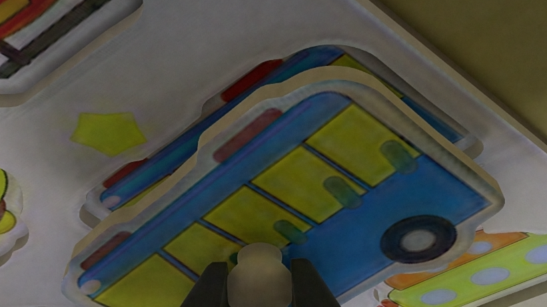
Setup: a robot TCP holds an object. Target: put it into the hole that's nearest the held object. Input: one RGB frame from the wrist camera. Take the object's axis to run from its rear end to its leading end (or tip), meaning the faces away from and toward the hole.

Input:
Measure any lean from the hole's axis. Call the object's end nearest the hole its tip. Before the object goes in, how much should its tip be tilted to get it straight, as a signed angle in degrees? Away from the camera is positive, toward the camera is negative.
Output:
-9°
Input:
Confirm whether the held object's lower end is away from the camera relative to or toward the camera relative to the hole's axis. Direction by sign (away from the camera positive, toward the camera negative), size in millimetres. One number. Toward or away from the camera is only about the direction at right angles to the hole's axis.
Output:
-2.6
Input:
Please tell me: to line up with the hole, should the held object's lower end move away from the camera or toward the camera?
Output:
Away
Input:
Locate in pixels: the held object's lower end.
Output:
(262, 245)
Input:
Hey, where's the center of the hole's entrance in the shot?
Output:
(261, 194)
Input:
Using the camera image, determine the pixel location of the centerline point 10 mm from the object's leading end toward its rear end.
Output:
(262, 293)
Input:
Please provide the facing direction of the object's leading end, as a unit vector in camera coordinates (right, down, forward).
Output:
[-0.05, -0.59, 0.81]
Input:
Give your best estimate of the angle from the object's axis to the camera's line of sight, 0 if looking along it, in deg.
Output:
52
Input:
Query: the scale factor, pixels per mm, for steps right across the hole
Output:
5.0
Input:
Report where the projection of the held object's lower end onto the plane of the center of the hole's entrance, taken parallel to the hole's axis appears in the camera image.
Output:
(261, 187)
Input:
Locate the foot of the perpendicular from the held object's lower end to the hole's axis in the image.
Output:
(262, 252)
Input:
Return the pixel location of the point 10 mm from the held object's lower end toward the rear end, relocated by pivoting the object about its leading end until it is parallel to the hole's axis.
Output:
(263, 298)
